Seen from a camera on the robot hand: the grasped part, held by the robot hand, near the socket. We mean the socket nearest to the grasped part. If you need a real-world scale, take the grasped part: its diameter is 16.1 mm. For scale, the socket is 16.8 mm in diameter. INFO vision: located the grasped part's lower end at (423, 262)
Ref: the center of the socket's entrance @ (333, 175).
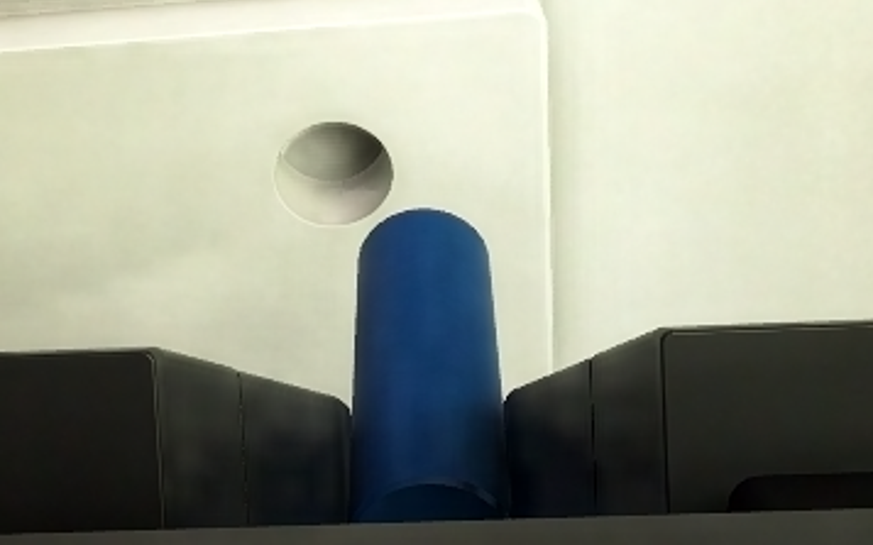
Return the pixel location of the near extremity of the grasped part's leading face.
(418, 206)
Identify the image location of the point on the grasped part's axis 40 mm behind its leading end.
(429, 482)
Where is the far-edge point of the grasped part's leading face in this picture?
(428, 317)
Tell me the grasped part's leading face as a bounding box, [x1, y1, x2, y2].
[358, 206, 489, 317]
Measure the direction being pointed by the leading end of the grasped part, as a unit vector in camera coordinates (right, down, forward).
[0.04, -0.43, 0.90]
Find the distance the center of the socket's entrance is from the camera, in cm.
23.0 cm
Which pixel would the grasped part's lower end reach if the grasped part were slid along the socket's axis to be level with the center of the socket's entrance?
(405, 137)
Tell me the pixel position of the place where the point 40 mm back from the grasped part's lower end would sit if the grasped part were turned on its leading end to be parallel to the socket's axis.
(455, 475)
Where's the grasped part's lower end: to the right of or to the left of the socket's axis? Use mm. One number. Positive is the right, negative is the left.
10.7
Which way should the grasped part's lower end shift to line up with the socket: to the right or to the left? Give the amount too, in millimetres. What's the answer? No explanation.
left, 10.7 mm
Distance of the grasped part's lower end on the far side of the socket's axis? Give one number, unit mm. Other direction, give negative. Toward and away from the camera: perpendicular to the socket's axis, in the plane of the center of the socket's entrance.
-5.0
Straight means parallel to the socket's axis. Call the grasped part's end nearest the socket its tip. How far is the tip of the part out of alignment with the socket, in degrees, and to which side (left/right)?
4 degrees, right
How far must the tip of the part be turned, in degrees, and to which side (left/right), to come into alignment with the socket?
4 degrees, left
